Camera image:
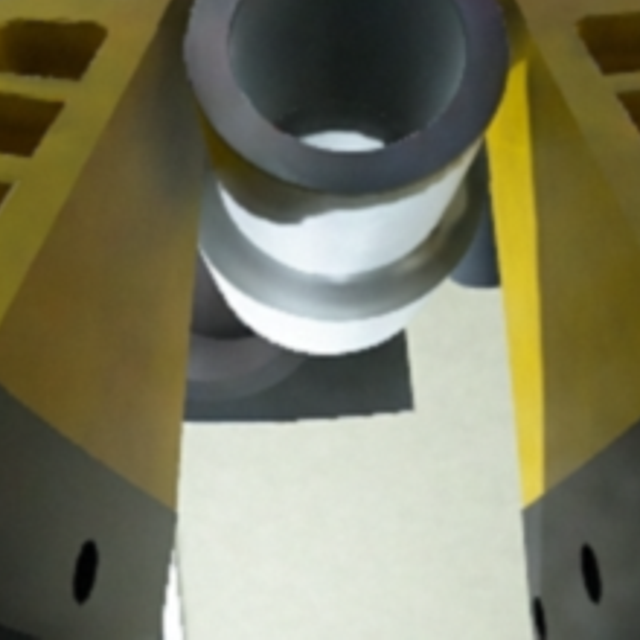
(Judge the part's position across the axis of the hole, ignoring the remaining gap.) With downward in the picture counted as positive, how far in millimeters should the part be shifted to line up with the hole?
+10 mm

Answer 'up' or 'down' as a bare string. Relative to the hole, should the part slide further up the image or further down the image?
down

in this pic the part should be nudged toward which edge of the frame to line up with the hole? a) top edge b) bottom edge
b

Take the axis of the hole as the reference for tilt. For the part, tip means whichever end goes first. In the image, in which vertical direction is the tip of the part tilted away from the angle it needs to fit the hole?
Down

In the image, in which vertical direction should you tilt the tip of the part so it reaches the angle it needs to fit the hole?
Up

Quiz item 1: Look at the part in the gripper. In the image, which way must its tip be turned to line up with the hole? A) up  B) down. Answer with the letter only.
A

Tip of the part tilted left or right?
Left

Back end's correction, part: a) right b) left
b

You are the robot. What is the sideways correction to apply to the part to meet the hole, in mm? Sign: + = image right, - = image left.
-25 mm

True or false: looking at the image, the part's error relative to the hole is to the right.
True

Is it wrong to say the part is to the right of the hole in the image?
No
